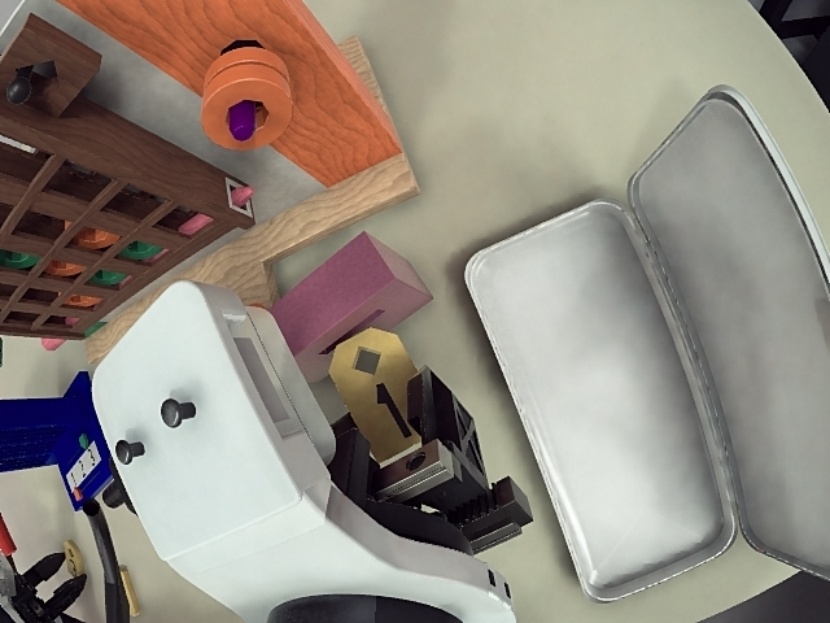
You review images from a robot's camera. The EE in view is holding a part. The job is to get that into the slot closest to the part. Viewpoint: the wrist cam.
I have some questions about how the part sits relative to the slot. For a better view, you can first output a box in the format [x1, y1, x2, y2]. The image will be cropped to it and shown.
[280, 270, 520, 510]
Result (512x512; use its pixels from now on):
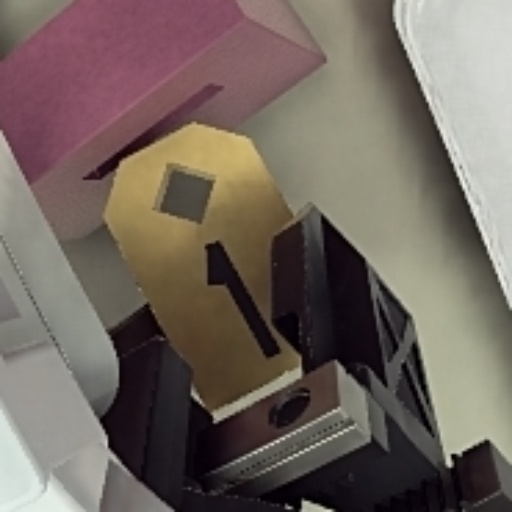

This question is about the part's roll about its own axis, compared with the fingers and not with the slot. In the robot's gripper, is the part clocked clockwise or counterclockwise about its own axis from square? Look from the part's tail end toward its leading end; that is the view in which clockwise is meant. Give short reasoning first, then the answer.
Across its leading end, its midline runs from (117, 167) to (200, 122)
Square in the fingers, that would run from (123, 169) to (196, 119)
So it's rolled about 20° clockwise
So: Clockwise

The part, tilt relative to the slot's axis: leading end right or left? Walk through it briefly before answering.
Leading end at (159, 145)
50 mm back along its center line: (269, 345)
If it were straight, that would be at (279, 339)
The difference has a component of 11.7 px left
At about 4.71 px/mm, that's 11.7 / 4.71 = 2.5 mm
Its tail end leans asin(2.5 / 50) = 3° that way, so its leading end points right
So: Right

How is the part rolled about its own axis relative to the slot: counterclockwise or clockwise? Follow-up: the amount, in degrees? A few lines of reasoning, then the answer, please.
Across its leading end, its midline runs from (117, 167) to (200, 122)
Matched to the slot, that would run from (123, 169) to (196, 119)
So it's rolled about 20° clockwise
So: 20° clockwise

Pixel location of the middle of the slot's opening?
(152, 133)

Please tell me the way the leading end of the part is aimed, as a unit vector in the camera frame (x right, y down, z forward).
[-0.49, -0.84, 0.25]

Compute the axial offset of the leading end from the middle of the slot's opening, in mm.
2.9

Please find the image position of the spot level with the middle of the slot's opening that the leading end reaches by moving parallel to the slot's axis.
(152, 134)
